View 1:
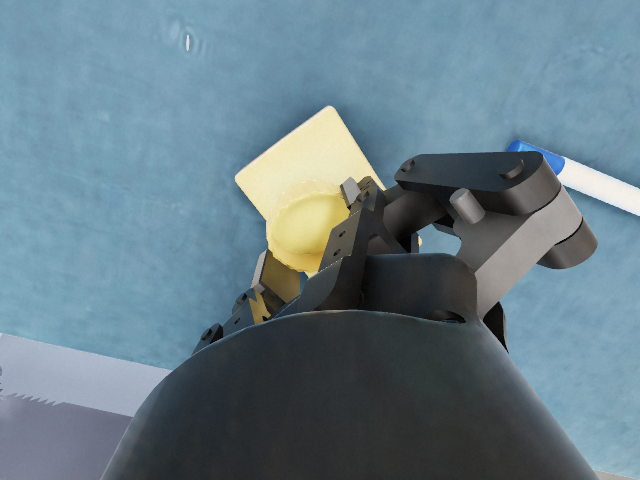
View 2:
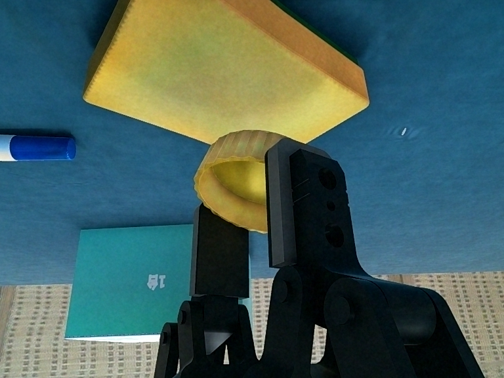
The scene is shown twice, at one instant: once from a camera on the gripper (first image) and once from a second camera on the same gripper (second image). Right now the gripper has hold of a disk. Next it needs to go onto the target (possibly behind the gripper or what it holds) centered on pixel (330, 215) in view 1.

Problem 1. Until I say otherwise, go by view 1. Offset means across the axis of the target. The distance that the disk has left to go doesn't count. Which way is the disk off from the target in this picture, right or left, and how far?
Left, 10 mm
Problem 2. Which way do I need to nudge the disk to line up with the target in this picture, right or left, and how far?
Right, 10 mm
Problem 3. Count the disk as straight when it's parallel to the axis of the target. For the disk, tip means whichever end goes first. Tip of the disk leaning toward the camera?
Yes
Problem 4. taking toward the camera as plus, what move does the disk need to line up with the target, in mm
-8 mm
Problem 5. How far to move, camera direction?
8 mm away from the camera.
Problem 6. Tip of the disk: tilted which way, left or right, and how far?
10° to the left
